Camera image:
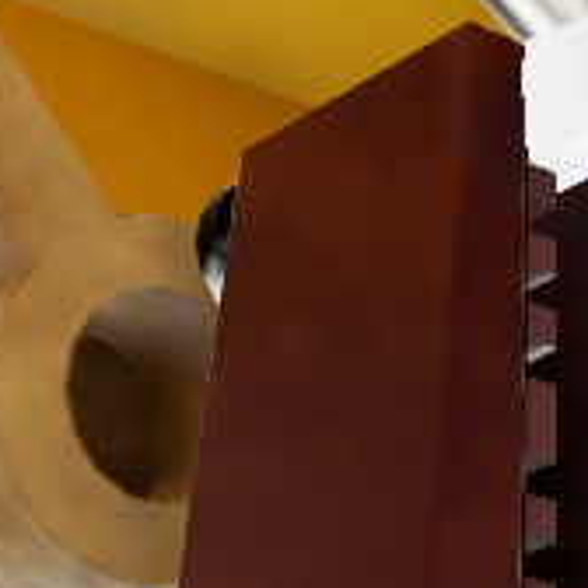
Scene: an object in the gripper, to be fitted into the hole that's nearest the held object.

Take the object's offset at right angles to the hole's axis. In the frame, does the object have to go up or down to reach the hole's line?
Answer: It has to go down in the frame.
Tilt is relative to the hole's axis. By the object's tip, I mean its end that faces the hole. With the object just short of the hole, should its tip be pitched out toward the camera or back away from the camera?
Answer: Back away from the camera
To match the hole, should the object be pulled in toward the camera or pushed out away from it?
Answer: Pulled in
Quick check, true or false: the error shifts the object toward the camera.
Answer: False
